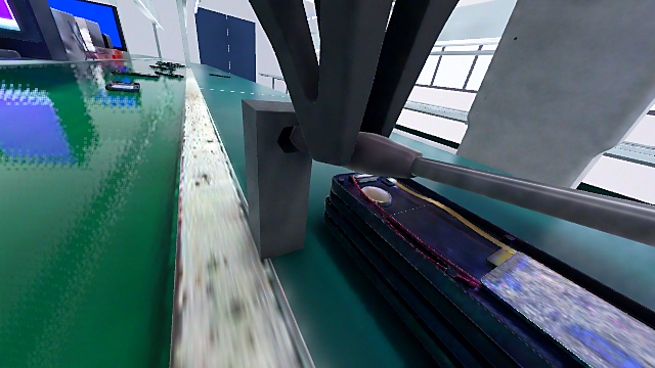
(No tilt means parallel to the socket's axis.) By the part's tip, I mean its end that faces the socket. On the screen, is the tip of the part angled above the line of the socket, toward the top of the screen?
No

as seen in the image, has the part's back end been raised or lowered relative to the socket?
it's been raised.

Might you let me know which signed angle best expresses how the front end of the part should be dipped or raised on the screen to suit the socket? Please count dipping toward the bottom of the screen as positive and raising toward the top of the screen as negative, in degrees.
-10°

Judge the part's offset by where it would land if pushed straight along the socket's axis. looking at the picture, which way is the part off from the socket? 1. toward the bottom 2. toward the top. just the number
2

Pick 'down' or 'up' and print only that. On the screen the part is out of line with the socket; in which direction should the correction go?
down

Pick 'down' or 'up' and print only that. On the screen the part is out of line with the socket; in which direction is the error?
up

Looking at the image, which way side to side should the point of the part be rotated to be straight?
Right

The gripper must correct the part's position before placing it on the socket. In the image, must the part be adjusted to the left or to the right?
To the left

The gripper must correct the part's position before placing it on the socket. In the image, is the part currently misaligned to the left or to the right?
To the right

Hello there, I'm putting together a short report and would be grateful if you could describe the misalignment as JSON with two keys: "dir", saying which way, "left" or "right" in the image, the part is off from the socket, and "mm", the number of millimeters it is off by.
{"dir": "right", "mm": 2.9}
